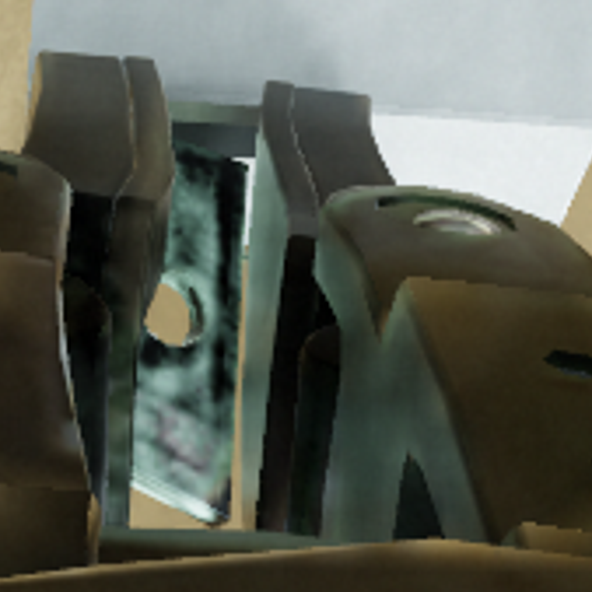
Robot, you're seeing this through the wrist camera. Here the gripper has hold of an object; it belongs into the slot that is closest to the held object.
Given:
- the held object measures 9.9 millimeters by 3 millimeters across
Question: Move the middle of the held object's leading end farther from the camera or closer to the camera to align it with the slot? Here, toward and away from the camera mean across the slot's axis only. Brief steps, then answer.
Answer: Leading end at [179, 136], slot at [175, 137]
Gap along the axis ≈ 1.0 mm
Pushed straight in, it lands at [180, 122]
Its miss has a component of 14.5 px closer to the camera
Scale that way ≈ 5.37 px/mm
Offset = 14.5 / 5.37 = 2.7 mm
=> Farther
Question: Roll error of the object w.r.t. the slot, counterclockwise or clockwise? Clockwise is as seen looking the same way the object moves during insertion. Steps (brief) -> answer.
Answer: Across its leading end, its midline runs from [114, 122] to [243, 150]
Matched to the slot, that would run from [109, 131] to [249, 141]
So it's rolled about 21° clockwise
=> Clockwise
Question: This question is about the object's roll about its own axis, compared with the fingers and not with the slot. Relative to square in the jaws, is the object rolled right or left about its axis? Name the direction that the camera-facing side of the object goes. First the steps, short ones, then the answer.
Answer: Across its leading end, its midline runs from [114, 122] to [243, 150]
Square in the fingers, that would run from [109, 131] to [249, 142]
So it's rolled about 20° right
=> Right
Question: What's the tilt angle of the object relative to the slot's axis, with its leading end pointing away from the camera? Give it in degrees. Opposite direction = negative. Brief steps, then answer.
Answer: If it were straight, the object would be seen about 68° from end-on
It's seen about 70° from end-on
Its back end leans 70 - 68 = 2° farther from the camera, so its leading end points closer to the camera
=> -2
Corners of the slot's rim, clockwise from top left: [84, 114], [271, 127], [264, 159], [83, 147]
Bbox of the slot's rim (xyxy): [83, 114, 271, 159]
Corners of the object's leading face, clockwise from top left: [106, 129], [122, 116], [252, 143], [234, 156]
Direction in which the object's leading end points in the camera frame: [0.07, -0.86, 0.50]
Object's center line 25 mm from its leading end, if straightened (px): [160, 501]
